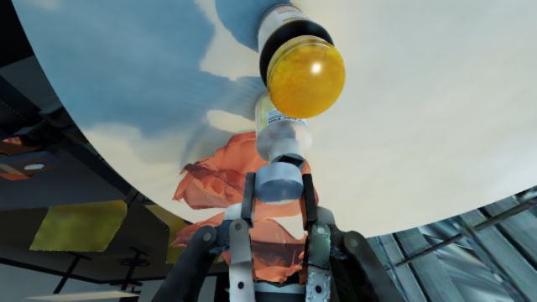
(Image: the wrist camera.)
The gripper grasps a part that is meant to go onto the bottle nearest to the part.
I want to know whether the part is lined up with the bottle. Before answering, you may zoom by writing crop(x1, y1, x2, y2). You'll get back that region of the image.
crop(200, 110, 310, 220)
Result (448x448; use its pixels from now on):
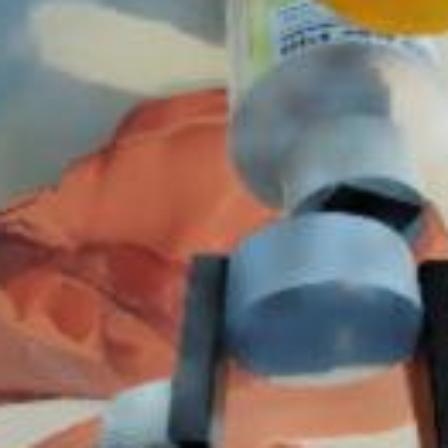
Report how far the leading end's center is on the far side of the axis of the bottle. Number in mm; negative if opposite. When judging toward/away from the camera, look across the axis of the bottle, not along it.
1.1
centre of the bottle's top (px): (358, 225)
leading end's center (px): (318, 273)
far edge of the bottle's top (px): (363, 268)
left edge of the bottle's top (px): (287, 236)
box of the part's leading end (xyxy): [223, 213, 412, 324]
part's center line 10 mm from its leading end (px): (322, 315)
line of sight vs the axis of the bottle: 50.6 degrees
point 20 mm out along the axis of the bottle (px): (373, 303)
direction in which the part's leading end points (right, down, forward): [-0.06, -0.72, 0.69]
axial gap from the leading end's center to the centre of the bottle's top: 10.3 mm
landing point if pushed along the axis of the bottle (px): (313, 235)
